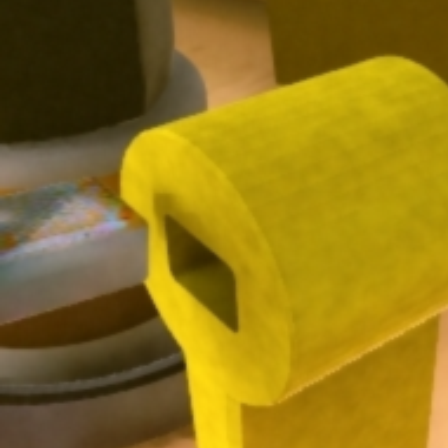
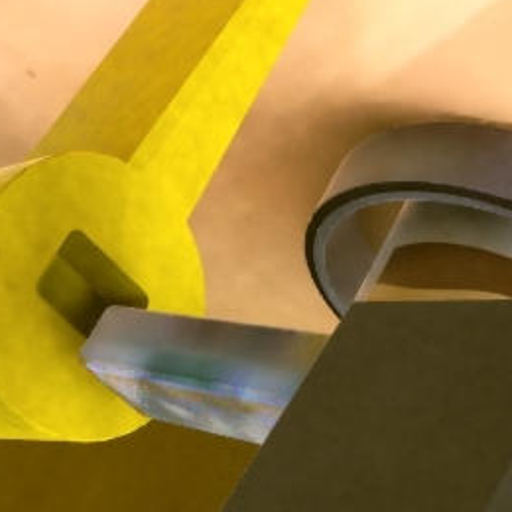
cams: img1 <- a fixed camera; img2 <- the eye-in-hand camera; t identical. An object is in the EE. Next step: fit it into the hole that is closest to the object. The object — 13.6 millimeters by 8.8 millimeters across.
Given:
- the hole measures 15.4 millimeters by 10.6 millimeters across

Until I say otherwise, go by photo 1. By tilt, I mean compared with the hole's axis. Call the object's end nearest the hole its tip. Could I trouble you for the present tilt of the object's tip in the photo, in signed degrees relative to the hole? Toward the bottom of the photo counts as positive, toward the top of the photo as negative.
+7°

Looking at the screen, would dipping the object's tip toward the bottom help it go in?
No

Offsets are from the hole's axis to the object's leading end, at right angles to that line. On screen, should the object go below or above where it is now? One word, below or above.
below

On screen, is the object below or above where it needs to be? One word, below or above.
above

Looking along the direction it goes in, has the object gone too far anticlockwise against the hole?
Yes

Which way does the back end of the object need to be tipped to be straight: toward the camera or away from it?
The back end needs to be tipped away from the camera.

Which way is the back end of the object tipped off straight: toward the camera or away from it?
The back end is tipped toward the camera.
